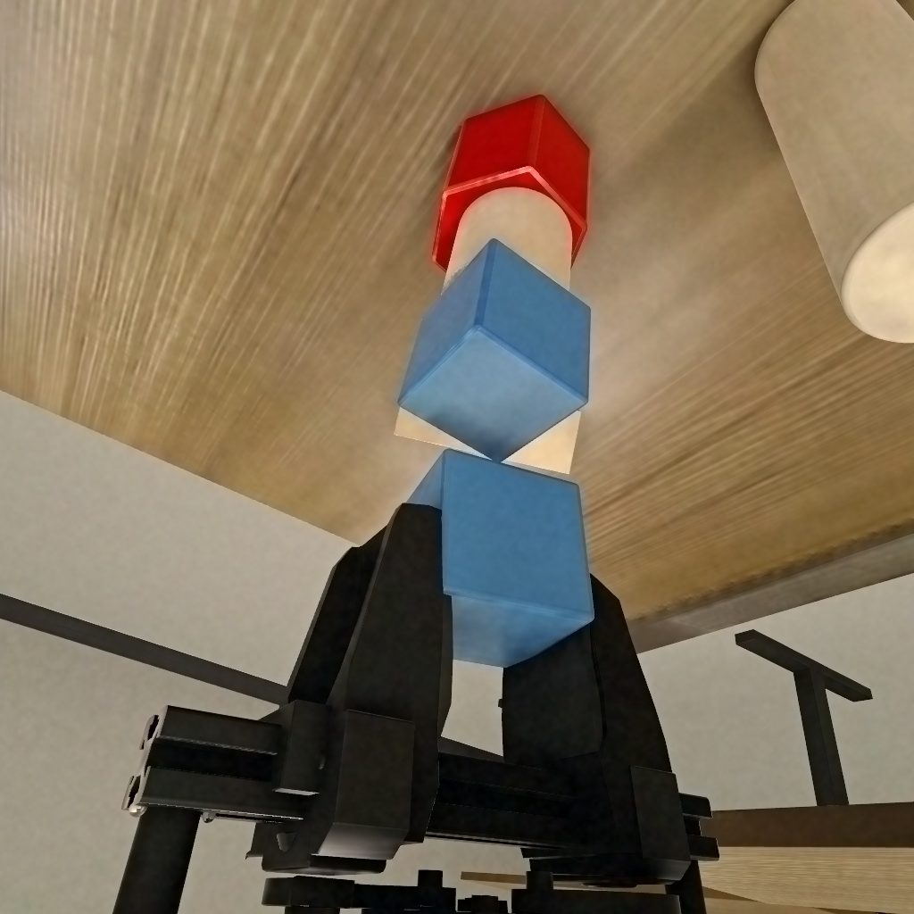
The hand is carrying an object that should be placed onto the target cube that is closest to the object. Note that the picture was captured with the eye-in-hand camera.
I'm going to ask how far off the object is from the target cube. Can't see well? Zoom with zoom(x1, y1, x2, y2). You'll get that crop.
zoom(150, 190, 670, 710)
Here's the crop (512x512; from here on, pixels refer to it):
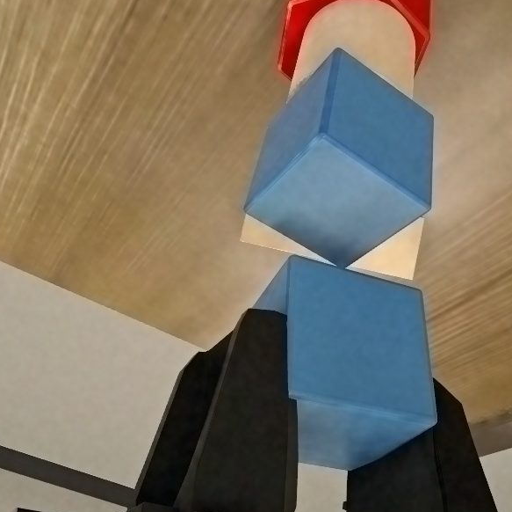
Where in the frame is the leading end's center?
(326, 307)
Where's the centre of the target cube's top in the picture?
(333, 210)
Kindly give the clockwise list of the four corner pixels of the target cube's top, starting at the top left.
(238, 212), (321, 132), (436, 209), (343, 271)
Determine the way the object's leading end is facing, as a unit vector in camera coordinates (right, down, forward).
[0.02, -0.81, 0.59]
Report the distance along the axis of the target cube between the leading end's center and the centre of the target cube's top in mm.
12.3 mm
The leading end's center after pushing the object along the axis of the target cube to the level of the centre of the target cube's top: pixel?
(332, 262)
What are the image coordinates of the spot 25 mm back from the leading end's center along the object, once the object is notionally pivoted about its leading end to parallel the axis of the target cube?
(309, 418)
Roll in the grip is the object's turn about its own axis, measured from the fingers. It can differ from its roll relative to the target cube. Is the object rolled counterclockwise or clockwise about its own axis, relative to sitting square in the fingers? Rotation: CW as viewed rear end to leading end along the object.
counterclockwise
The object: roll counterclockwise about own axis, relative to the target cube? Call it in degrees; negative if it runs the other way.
12
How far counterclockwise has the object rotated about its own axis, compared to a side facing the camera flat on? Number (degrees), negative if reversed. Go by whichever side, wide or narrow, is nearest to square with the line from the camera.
-26
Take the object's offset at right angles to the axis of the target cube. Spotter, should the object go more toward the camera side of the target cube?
Yes
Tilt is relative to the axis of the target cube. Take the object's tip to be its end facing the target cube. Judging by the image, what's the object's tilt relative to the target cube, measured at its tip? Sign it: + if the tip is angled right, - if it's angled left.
-8°
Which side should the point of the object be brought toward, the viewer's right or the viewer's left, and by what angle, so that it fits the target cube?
The viewer's right, 8°
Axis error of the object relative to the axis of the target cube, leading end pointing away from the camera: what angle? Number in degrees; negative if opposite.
-1
